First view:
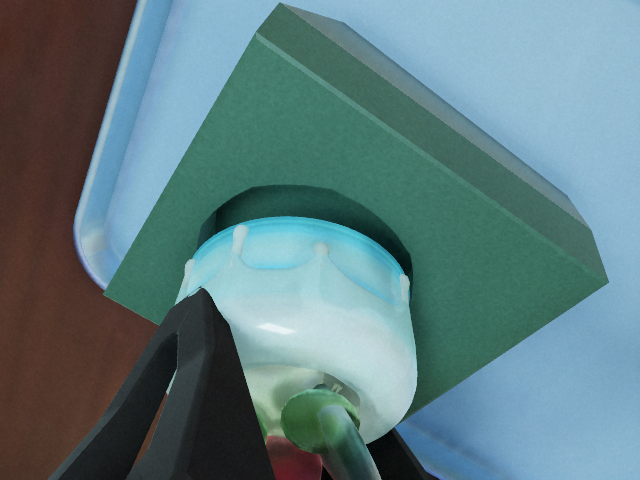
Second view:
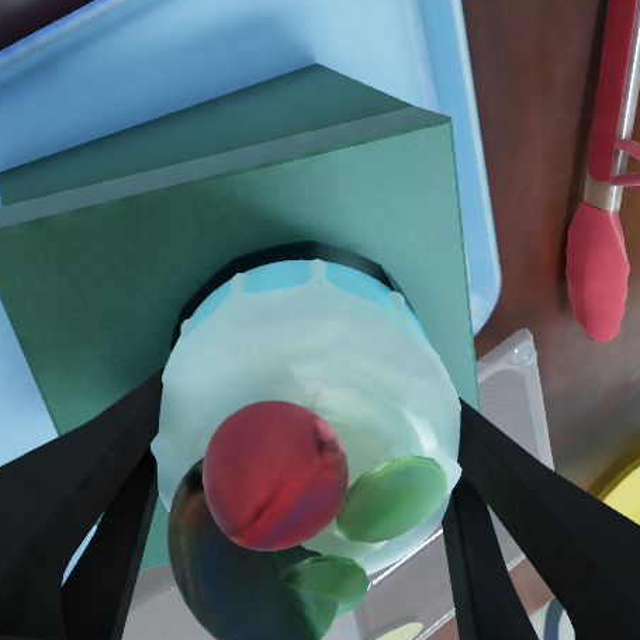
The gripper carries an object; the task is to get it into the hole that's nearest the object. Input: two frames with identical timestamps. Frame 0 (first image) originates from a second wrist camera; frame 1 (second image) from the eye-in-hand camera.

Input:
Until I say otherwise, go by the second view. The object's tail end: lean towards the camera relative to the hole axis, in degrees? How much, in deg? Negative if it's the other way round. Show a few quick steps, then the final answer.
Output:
If it were straight, the object would be seen about 33° from end-on
It's seen about 30° from end-on
Its tail end leans 33 - 30 = 3° closer to the camera, so its leading end points farther from the camera
Final answer: 3
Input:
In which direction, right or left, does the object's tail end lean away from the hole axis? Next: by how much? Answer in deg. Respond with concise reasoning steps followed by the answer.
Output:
Leading end at (302, 381)
50 mm back along its center line: (305, 526)
If it were straight, that would be at (353, 529)
The difference has a component of 43.9 px left
At about 5.59 px/mm, that's 43.9 / 5.59 = 7.9 mm
Its tail end leans asin(7.9 / 50) = 9° that way, so its leading end points right
Final answer: Left, 9°
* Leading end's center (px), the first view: (297, 296)
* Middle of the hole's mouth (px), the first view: (302, 278)
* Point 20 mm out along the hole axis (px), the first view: (288, 324)
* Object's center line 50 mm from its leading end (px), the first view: (278, 460)
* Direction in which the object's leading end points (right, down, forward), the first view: [0.06, -0.71, 0.70]
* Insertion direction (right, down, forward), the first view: [0.17, -0.60, 0.78]
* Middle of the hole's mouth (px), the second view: (296, 362)
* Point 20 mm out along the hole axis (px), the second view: (311, 404)
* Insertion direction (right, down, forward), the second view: [-0.12, -0.35, 0.93]
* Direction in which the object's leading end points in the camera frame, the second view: [0.06, -0.33, 0.94]
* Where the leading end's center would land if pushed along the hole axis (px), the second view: (296, 364)
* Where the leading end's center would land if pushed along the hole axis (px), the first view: (303, 277)
